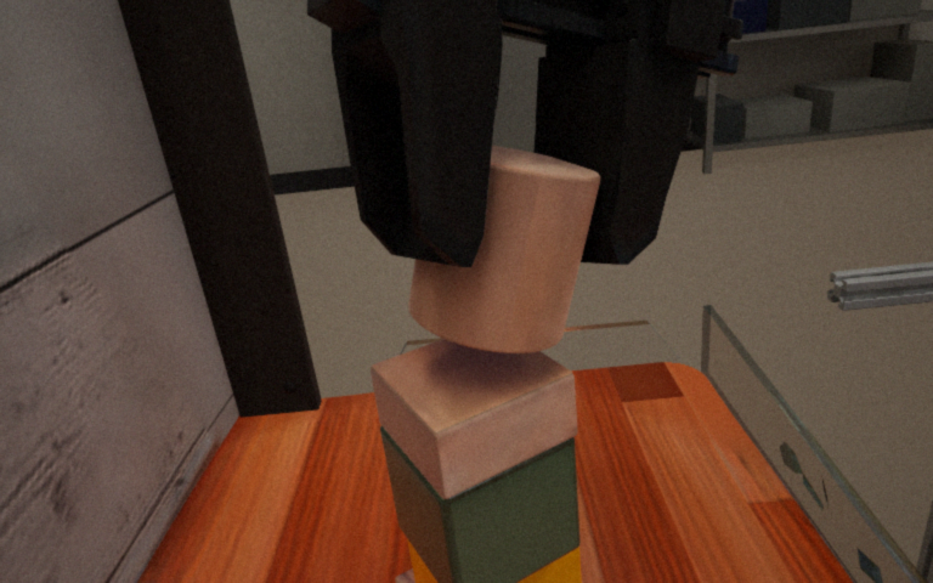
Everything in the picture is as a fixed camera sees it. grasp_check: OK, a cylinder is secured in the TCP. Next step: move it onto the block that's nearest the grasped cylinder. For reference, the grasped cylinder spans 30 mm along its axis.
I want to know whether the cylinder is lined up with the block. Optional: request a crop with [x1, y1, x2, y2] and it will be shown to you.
[250, 40, 750, 540]
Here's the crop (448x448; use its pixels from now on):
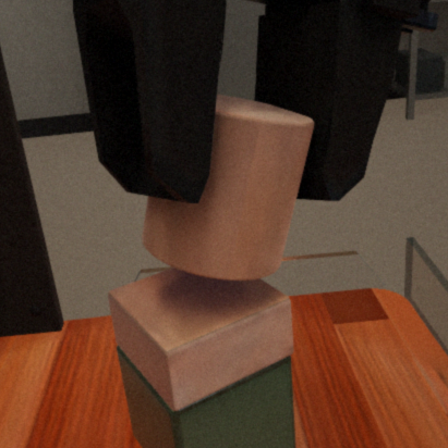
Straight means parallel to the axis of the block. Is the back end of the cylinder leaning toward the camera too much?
No
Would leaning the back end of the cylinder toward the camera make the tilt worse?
No
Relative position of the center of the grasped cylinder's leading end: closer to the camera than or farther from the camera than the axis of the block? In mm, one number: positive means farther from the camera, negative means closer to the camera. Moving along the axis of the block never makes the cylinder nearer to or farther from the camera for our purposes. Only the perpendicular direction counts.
0
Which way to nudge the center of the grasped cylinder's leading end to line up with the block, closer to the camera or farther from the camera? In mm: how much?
0 mm
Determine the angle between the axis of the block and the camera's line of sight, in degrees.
60 degrees
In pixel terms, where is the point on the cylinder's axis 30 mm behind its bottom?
[239, 105]
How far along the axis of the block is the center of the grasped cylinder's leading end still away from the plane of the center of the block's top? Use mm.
10 mm
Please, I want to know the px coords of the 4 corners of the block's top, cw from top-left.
[104, 289], [216, 249], [293, 297], [165, 352]
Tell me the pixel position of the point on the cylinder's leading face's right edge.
[279, 260]
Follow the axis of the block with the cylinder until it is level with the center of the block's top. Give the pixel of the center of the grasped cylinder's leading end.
[215, 291]
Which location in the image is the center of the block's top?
[194, 293]
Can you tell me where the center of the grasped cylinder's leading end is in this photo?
[210, 250]
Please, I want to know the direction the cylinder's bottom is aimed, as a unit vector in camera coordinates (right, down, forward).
[-0.17, 0.93, 0.33]
